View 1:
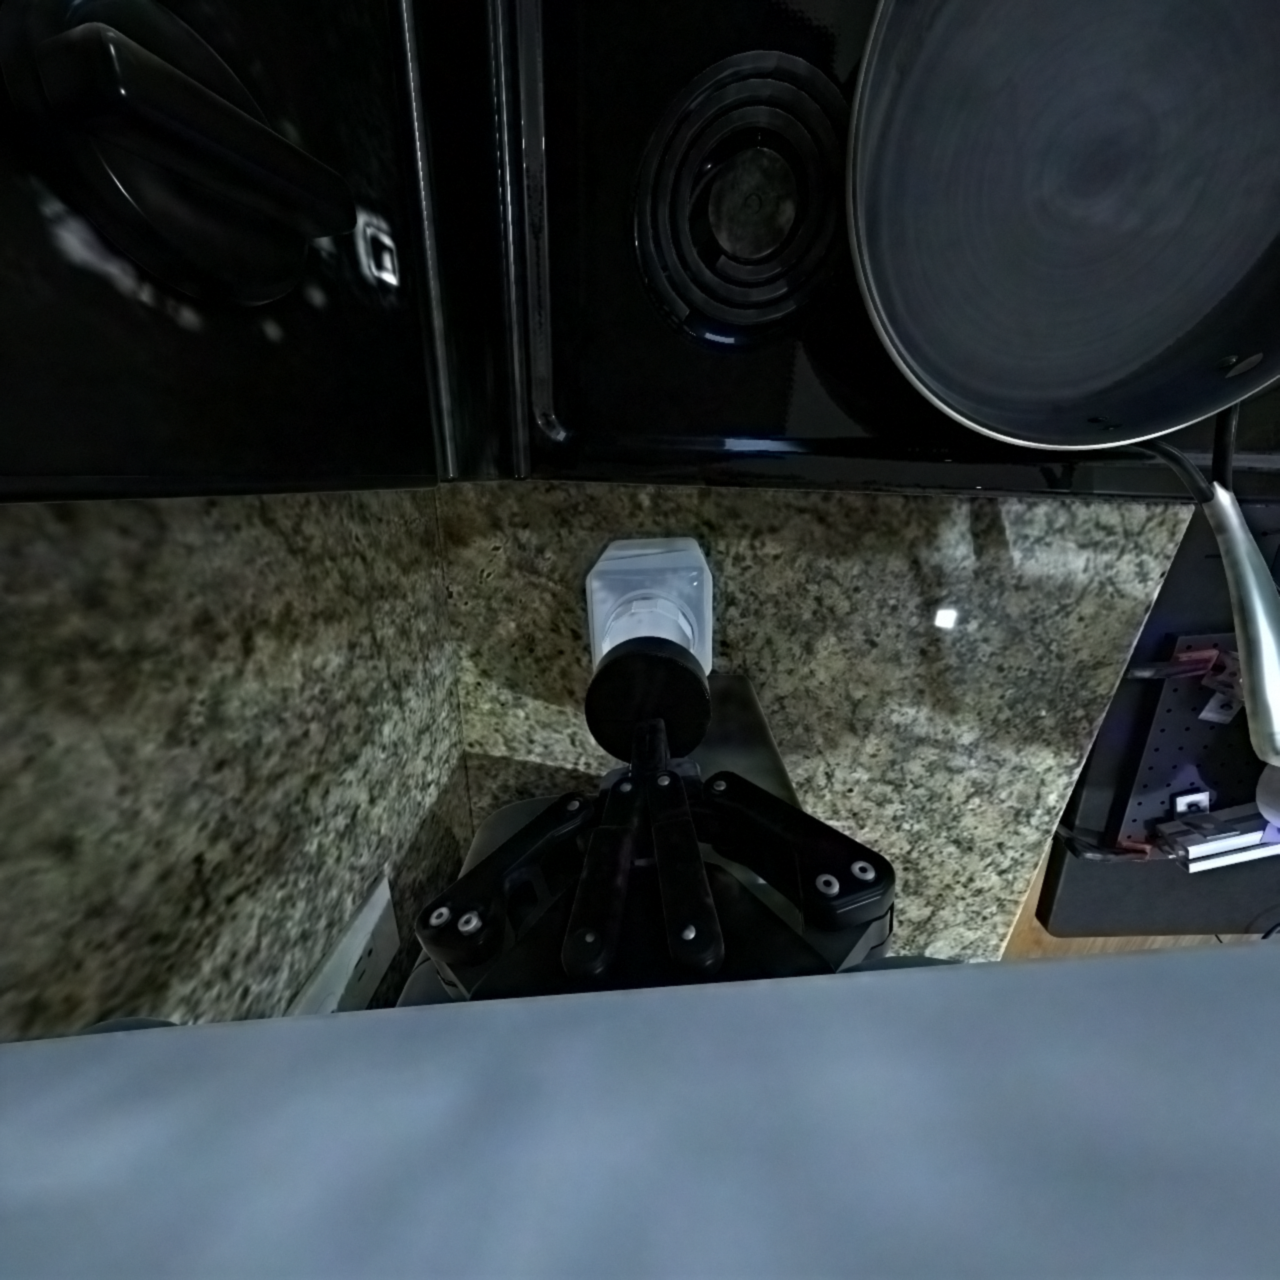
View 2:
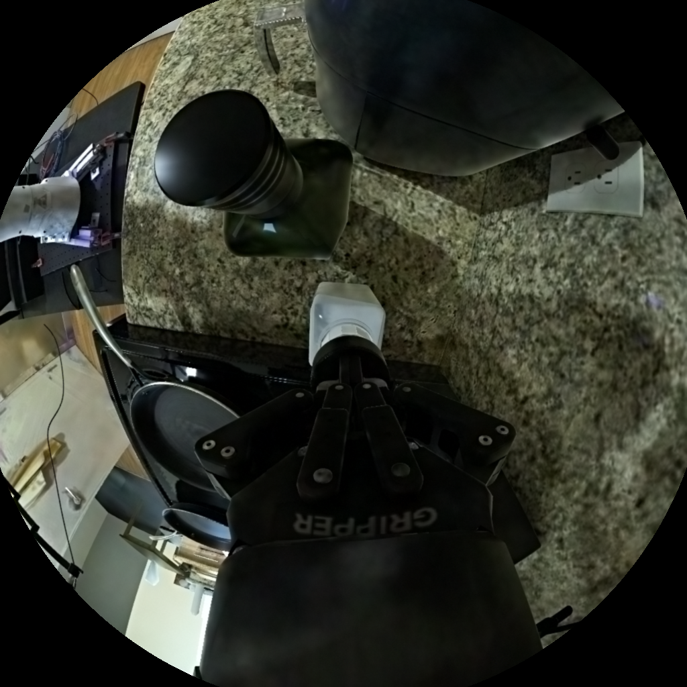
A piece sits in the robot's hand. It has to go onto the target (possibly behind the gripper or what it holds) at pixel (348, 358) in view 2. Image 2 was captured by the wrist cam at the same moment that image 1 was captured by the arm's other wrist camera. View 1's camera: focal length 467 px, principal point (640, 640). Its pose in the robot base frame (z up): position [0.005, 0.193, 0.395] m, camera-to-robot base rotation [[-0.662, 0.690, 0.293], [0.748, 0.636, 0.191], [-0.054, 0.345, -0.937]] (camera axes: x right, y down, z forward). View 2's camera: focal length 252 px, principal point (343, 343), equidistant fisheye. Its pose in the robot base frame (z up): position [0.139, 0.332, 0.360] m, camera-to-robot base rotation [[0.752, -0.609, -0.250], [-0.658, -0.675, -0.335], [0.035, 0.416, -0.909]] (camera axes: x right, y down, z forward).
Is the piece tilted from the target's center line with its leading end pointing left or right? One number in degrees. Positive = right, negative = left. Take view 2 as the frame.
-1

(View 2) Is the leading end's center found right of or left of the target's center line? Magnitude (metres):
left, 0.0003 m
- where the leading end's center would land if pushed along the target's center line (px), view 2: (346, 350)

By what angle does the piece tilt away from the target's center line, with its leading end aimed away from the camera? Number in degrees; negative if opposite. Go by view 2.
0

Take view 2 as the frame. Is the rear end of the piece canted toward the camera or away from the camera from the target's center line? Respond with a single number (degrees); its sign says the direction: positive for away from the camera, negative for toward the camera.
0
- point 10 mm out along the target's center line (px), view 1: (647, 659)
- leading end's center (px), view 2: (348, 368)

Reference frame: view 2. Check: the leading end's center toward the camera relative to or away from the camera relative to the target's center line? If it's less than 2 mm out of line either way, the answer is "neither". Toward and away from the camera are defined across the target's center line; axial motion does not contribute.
toward

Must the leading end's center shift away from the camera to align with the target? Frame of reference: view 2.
yes
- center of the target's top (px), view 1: (647, 652)
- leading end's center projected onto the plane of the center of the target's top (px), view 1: (651, 664)
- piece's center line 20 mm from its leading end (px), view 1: (647, 711)
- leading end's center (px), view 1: (649, 690)

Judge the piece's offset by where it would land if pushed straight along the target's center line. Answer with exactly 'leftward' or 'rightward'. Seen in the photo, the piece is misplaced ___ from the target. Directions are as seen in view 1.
rightward

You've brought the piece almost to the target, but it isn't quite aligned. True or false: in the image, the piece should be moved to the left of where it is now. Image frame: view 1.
True

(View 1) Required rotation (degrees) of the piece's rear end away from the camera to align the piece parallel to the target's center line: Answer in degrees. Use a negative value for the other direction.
0
